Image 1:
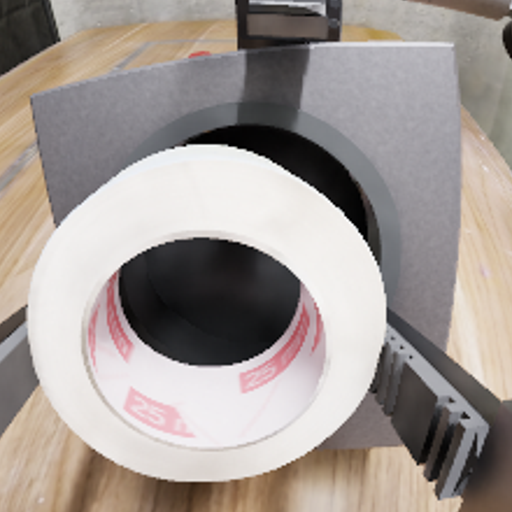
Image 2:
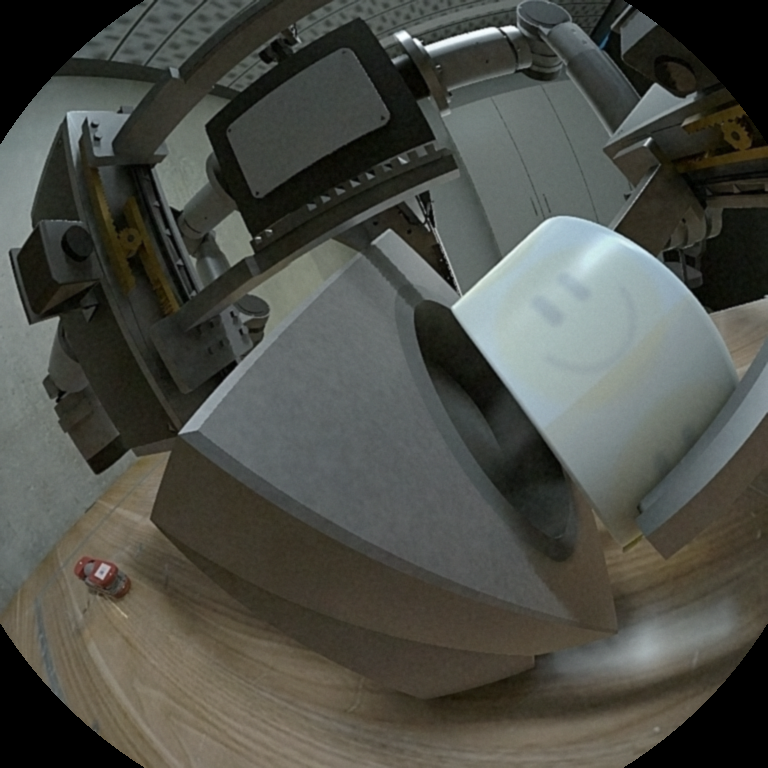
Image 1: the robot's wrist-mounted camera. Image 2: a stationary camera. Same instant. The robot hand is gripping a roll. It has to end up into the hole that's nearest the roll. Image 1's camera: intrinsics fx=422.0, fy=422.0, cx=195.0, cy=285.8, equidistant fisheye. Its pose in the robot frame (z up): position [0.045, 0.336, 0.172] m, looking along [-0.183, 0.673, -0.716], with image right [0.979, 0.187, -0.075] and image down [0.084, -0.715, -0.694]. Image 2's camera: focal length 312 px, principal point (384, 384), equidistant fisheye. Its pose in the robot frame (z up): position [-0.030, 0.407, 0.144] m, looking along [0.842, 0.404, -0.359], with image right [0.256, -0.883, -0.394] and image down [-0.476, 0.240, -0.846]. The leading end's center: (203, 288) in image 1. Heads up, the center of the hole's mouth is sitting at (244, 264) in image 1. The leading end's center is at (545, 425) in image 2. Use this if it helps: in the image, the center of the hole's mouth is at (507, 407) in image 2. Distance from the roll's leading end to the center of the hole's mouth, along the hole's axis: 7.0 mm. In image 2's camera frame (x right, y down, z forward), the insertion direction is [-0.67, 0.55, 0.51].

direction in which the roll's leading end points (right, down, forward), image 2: [-0.69, 0.63, 0.36]

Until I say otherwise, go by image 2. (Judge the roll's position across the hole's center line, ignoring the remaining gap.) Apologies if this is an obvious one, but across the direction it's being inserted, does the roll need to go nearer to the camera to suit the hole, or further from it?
further

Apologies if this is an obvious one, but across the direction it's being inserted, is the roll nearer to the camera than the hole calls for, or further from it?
nearer

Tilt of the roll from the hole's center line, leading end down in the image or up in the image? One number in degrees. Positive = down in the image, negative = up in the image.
6

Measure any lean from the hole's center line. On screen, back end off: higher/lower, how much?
Higher, 6°
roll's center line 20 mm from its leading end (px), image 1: (202, 329)
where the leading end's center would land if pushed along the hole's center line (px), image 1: (208, 277)
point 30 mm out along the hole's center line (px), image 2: (606, 338)
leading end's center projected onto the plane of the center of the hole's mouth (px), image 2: (519, 440)
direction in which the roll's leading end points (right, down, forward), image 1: [0.03, -0.40, 0.92]
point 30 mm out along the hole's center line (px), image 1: (228, 322)
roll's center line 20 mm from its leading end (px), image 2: (611, 369)

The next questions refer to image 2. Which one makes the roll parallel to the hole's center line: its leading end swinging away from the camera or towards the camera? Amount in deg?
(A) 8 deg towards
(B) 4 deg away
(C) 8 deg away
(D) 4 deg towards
C

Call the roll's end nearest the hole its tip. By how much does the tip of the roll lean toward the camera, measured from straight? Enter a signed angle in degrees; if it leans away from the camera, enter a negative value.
8°

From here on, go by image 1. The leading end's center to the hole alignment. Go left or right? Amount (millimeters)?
right, 7.2 mm

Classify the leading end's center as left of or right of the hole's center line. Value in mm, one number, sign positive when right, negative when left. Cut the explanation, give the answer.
-7.2
